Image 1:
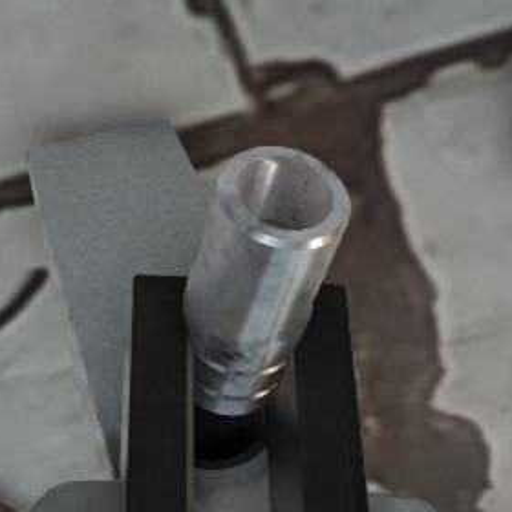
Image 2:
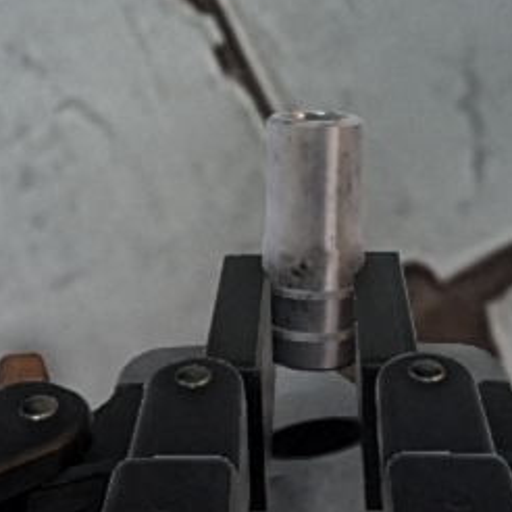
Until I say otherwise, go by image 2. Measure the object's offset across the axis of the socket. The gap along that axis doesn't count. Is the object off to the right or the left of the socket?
It's off to the right.
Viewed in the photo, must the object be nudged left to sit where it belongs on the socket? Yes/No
Yes
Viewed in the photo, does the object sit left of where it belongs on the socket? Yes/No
No
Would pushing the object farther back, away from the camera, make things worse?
No
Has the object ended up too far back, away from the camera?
No
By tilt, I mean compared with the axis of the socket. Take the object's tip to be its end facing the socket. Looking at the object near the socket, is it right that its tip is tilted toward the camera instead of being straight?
No
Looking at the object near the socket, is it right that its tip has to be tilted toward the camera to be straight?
Yes
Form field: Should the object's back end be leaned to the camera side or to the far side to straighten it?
The back end should be leaned 7.9° to the far side.
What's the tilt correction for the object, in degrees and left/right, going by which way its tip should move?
10.2° right
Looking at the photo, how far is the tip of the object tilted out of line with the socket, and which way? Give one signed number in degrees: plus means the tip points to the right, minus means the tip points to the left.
-10.2°
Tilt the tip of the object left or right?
Right
